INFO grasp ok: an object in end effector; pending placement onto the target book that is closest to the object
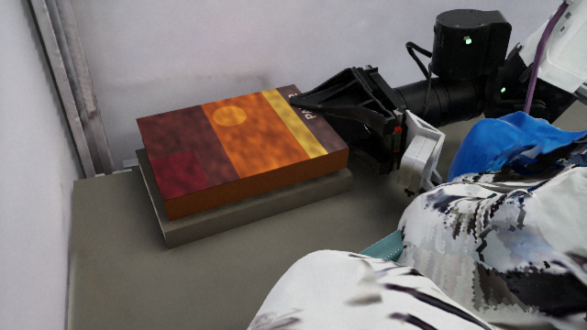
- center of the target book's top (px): [243, 162]
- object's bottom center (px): [241, 153]
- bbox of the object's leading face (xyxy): [141, 103, 347, 221]
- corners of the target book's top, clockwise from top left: [134, 150], [298, 113], [354, 175], [164, 233]
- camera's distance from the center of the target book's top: 46.7 cm
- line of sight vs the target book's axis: 50.5°
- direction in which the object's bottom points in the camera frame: [-0.04, 0.75, 0.66]
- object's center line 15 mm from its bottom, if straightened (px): [241, 141]
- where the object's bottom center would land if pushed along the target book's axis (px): [241, 158]
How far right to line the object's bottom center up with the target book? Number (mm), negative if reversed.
1
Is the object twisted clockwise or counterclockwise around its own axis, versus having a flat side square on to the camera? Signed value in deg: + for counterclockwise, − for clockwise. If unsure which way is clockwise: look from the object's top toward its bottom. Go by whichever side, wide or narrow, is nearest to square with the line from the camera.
18.3
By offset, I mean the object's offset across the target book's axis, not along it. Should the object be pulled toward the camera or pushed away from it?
pulled
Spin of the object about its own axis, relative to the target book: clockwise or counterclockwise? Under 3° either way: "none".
none
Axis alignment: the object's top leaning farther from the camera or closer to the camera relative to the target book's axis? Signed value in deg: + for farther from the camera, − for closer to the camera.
-1.8
